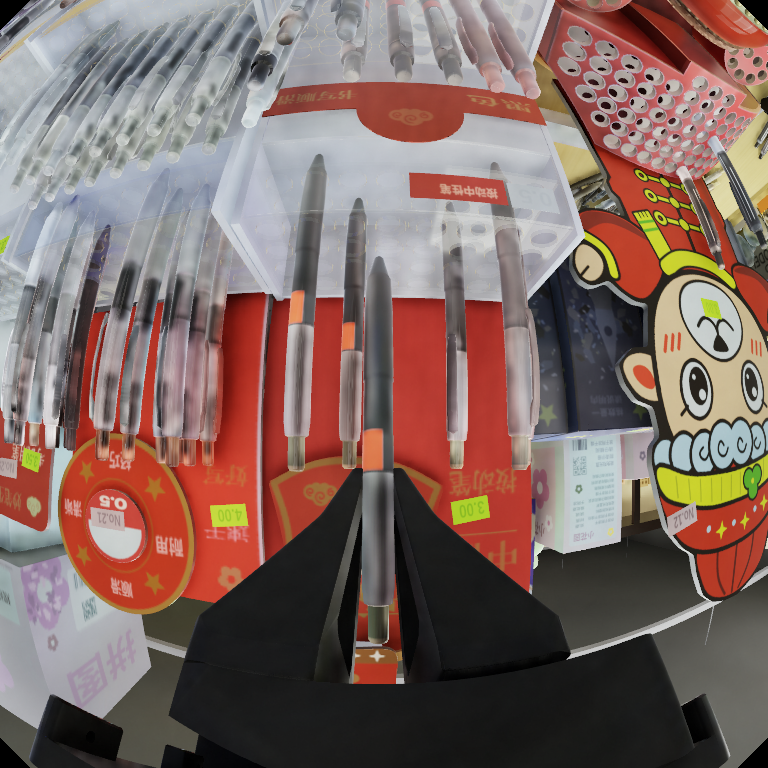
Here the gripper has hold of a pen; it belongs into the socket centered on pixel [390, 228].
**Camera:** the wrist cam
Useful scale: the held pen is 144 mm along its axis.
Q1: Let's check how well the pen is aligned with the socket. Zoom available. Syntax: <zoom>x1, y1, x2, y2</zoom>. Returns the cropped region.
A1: <zoom>310, 190, 450, 330</zoom>
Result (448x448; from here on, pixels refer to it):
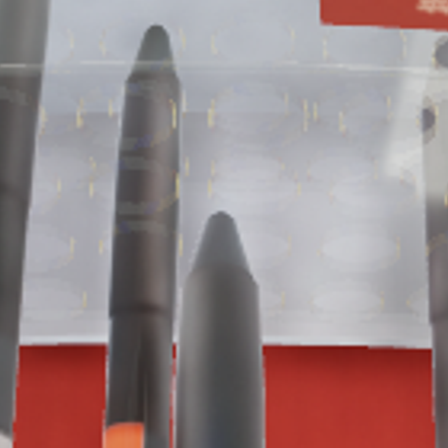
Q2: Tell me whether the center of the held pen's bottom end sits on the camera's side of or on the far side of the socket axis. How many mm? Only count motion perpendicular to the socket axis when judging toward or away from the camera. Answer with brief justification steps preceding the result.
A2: Leading end at (220, 217), socket at (258, 122)
Gap along the axis ≈ 9.3 mm
Pushed straight in, it lands at (221, 161)
Its miss has a component of 39.0 px away from the camera
Scale that way ≈ 4.28 px/mm
Offset = 39.0 / 4.28 = 9.1 mm
=> Far side, 9.1 mm
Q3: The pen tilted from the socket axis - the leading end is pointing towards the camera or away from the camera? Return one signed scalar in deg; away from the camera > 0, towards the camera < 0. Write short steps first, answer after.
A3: If it were straight, the pen would be seen about 58° from end-on
It's seen about 46° from end-on
Its rear end leans 58 - 46 = 12° towards the camera, so its leading end points away from the camera
=> 12
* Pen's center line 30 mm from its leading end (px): (219, 397)
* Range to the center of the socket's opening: 15.5 cm
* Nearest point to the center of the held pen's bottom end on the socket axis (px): (259, 179)
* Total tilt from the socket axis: 12°
